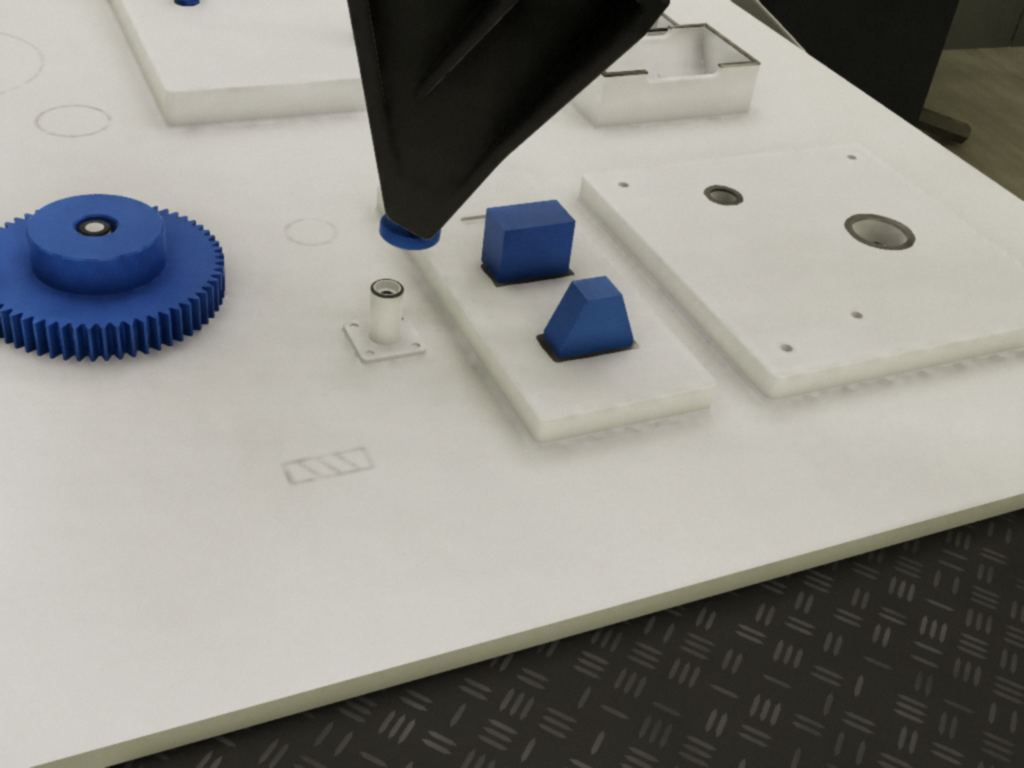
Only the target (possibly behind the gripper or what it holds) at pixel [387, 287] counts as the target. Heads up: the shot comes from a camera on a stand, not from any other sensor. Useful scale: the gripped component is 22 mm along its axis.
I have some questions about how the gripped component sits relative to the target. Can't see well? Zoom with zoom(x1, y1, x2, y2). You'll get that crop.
zoom(290, 170, 470, 350)
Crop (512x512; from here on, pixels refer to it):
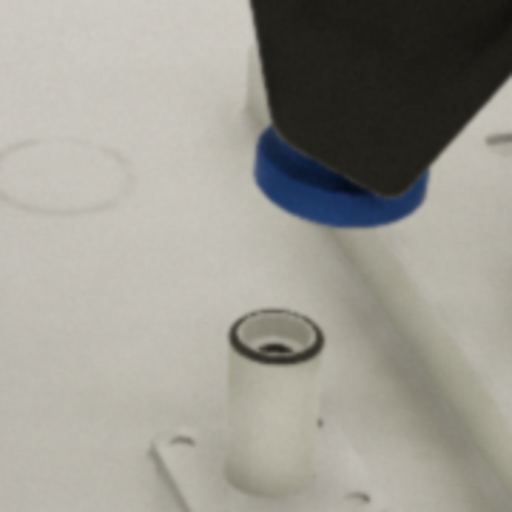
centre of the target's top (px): (276, 333)
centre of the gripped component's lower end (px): (339, 186)
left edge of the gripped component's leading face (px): (251, 175)
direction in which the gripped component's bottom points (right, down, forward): [-0.16, 0.80, 0.58]
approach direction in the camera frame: [-0.11, 0.79, 0.60]
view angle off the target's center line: 57°
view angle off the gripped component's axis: 61°
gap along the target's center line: 18.6 mm
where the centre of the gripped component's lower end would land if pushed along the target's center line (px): (327, 370)
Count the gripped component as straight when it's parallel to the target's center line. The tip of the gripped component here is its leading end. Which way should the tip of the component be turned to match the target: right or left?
Right
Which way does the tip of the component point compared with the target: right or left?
Left
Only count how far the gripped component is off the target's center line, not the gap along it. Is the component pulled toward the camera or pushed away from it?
pulled
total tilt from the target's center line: 3°
